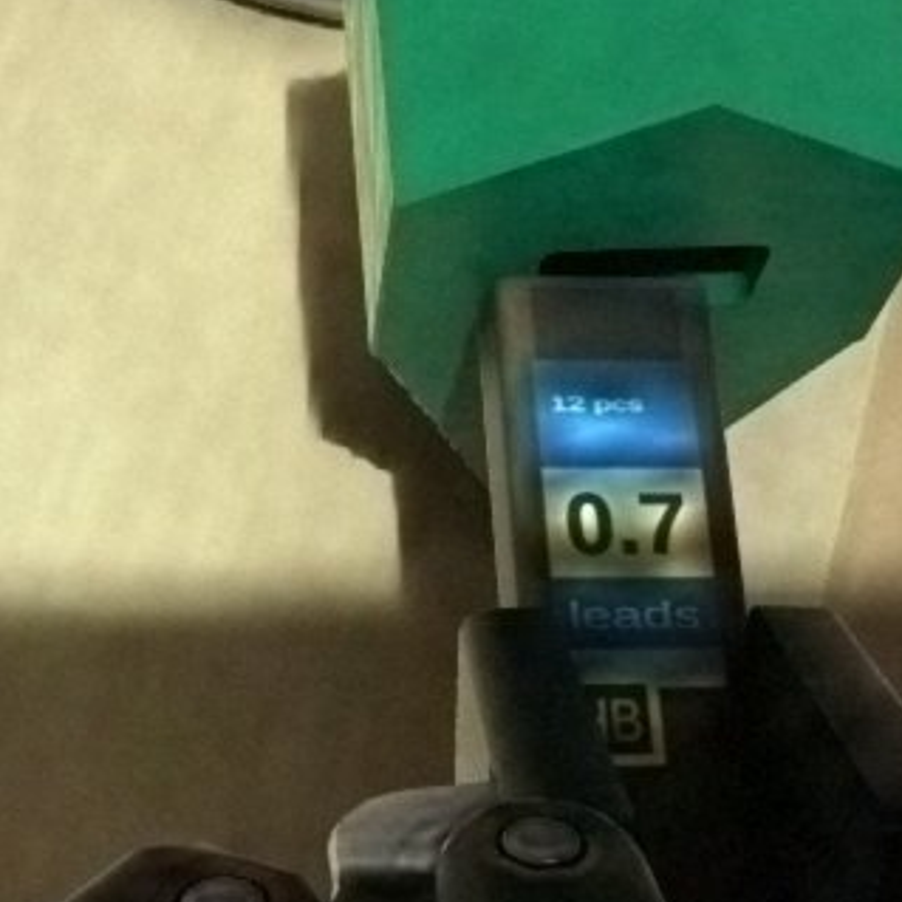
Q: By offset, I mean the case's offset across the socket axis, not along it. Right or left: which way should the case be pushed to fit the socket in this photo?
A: It should be pushed to the right.

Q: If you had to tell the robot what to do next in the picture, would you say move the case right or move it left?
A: I'd say move it right.

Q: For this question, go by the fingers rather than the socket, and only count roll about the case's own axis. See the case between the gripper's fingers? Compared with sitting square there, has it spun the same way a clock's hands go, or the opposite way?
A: It has spun the same way as a clock's hands, by 5°.

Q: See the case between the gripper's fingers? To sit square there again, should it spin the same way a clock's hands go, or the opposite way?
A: It should spin the opposite way to a clock's hands, by 5°.

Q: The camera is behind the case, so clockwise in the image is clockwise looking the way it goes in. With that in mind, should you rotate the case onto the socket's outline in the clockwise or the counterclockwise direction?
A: Rotate it in the counterclockwise direction.

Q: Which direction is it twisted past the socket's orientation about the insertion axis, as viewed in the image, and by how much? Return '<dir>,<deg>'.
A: clockwise,4

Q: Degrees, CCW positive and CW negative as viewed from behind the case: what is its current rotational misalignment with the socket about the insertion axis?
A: -4°
